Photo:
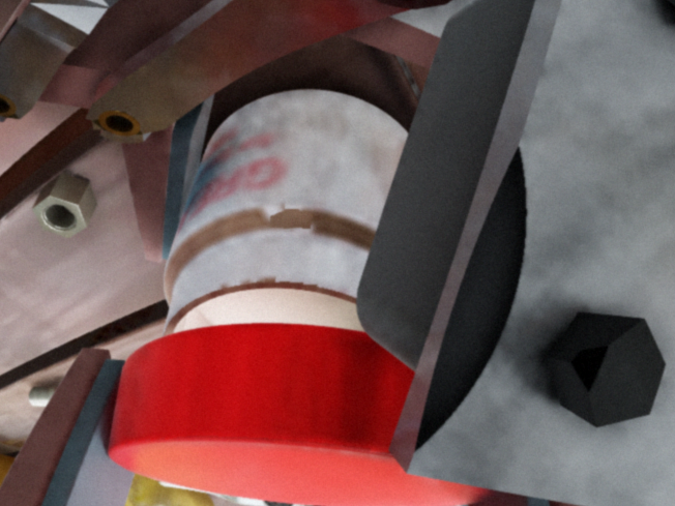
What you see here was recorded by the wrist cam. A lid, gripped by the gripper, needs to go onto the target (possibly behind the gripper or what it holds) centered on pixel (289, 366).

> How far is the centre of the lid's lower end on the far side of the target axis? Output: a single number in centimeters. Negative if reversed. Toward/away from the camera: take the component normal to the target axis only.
-2.02
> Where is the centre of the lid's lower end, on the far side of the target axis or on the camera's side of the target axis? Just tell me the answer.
camera's side
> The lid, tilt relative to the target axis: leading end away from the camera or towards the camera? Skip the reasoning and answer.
towards
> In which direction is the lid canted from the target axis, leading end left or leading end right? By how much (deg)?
0°
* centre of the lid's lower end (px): [311, 402]
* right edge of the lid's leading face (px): [490, 421]
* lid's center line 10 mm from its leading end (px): [305, 468]
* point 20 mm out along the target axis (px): [279, 461]
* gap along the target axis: 1.79 cm
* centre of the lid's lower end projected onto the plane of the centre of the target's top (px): [319, 306]
